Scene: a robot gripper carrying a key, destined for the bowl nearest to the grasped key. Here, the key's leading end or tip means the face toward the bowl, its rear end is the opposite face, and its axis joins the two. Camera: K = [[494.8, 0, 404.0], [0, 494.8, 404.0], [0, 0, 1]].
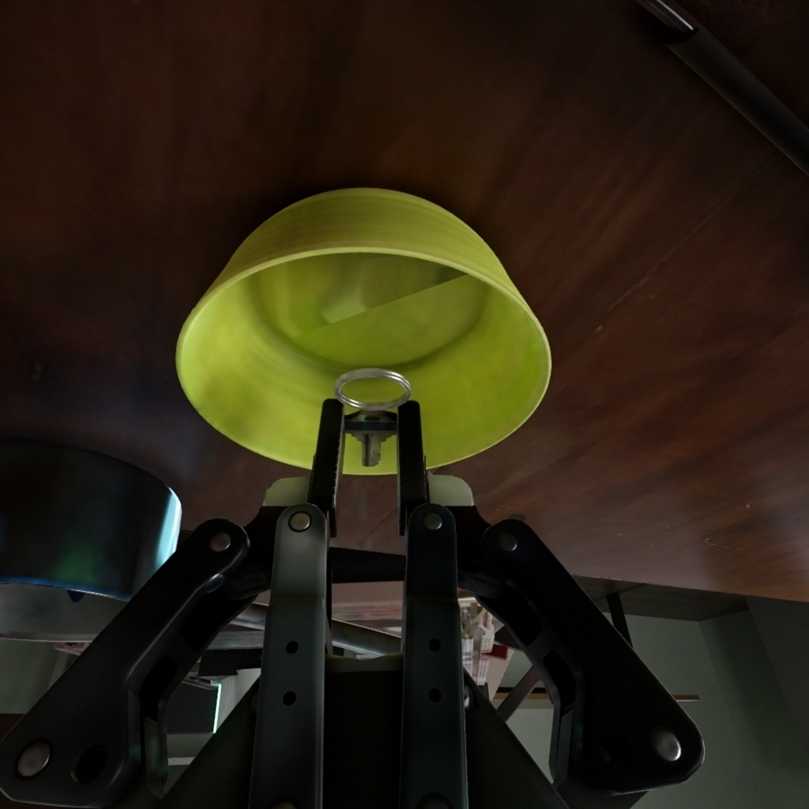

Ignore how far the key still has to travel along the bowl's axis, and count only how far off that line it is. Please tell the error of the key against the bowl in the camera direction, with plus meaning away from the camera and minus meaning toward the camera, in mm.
-6.5 mm
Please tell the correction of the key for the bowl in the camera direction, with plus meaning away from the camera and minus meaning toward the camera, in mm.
+6.5 mm
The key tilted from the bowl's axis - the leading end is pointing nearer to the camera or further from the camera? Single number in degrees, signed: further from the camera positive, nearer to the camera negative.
-8
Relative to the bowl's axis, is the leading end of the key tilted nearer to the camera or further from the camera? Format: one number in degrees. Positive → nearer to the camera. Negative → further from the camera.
8
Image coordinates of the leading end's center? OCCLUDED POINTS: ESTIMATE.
(373, 404)
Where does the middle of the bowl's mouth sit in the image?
(367, 394)
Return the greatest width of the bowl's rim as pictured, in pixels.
364 px
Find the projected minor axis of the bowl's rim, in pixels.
219 px
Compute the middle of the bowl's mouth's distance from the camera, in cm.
16.6 cm
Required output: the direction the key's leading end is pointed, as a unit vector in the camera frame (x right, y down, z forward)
[-0.01, -0.89, 0.45]
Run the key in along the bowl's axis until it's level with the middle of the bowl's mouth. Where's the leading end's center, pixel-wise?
(373, 383)
